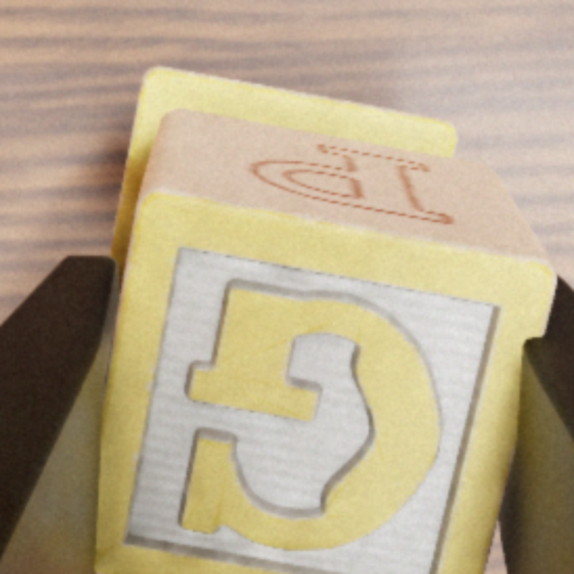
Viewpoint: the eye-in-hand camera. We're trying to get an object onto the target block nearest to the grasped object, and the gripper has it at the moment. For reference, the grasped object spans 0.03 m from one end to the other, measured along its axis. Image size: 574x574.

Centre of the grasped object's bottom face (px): [298, 294]
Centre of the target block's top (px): [273, 251]
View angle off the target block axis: 4°
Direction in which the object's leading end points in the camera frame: [0.03, -0.24, 0.97]

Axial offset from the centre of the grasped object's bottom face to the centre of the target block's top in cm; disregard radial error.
Can't tell exactly from nearly end-on: probably 0 to 1.6 cm. A look from the side would help.
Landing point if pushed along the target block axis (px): [295, 289]

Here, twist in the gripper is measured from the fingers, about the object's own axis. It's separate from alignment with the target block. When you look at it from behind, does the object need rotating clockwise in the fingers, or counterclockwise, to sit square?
counterclockwise

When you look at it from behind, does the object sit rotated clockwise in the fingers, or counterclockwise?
clockwise

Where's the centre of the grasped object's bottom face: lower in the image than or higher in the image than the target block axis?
Lower

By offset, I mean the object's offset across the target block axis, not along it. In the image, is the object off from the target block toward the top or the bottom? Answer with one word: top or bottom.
bottom

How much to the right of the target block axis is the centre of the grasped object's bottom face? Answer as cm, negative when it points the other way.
0.2

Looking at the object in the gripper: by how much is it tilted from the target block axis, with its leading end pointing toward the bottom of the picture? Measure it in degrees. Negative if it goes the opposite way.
-12

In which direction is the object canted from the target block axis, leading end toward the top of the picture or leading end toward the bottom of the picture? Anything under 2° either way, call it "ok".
Up
